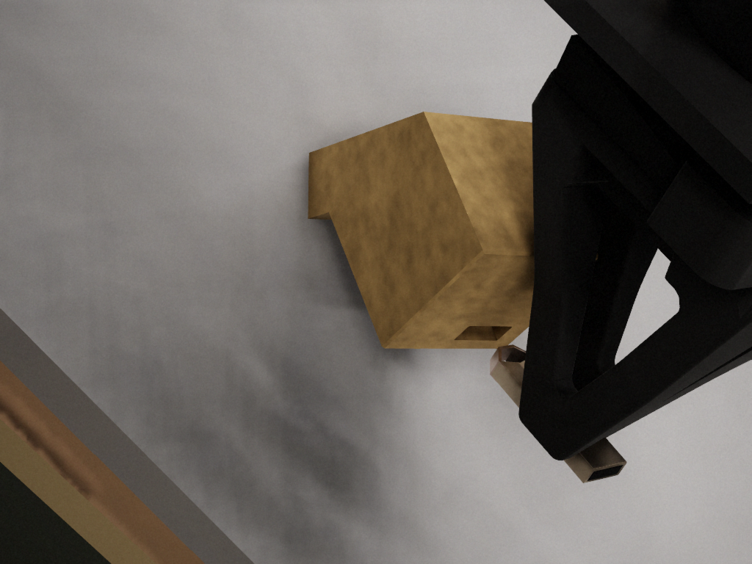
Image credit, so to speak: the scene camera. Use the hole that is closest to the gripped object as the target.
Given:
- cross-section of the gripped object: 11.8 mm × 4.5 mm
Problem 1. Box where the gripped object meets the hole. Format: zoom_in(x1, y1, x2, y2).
zoom_in(380, 314, 630, 564)
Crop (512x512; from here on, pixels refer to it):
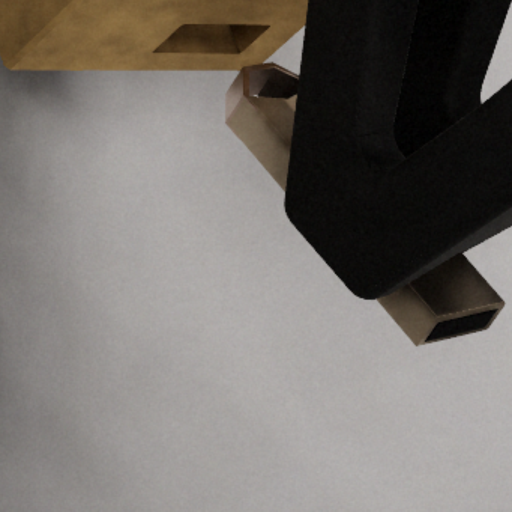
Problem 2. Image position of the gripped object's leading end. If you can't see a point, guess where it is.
(248,78)
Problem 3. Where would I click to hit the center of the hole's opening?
(211,39)
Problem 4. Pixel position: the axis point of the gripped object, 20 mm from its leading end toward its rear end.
(360,207)
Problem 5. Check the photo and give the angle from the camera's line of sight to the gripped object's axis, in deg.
65
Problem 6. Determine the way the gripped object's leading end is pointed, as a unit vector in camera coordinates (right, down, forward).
[-0.56, -0.67, 0.48]
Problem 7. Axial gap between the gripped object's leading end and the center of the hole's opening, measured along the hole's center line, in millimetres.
5 mm
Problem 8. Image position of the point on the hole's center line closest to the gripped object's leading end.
(228,79)
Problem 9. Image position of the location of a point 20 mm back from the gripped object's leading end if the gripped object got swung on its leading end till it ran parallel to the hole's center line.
(316,238)
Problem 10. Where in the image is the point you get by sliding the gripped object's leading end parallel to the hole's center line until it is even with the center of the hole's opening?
(231,37)
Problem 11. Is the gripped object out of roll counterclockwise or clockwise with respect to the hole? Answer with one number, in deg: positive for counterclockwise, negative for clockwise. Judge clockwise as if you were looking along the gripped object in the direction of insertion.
0
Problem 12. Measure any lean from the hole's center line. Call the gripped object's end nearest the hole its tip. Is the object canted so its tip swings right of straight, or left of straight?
Left
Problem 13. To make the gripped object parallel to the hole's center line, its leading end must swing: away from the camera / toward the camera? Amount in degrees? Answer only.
4° toward
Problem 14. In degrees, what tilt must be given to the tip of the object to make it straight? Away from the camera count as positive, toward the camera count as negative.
-4°
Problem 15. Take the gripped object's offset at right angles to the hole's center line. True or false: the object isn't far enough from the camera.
False
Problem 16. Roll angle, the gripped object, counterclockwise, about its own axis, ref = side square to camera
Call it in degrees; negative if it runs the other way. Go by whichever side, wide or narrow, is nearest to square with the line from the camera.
35
